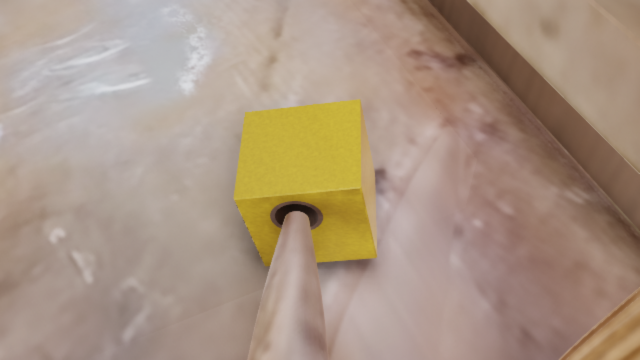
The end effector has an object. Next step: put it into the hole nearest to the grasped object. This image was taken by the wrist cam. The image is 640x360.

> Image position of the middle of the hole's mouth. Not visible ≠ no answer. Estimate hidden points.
(296, 217)

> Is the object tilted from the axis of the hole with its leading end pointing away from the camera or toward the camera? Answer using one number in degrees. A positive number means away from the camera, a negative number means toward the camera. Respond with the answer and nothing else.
+9

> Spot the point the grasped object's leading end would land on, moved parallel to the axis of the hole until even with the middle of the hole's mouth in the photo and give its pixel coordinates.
(297, 201)

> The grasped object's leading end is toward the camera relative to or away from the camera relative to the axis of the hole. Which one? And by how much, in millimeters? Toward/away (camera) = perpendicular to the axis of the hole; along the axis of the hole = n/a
9.7 mm toward

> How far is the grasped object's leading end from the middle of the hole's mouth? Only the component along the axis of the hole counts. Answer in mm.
6.4 mm

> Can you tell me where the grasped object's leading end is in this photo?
(297, 215)

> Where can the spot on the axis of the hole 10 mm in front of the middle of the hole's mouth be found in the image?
(295, 239)

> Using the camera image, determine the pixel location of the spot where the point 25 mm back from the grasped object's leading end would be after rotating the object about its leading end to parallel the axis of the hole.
(293, 277)

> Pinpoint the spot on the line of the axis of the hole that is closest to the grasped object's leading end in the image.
(295, 231)
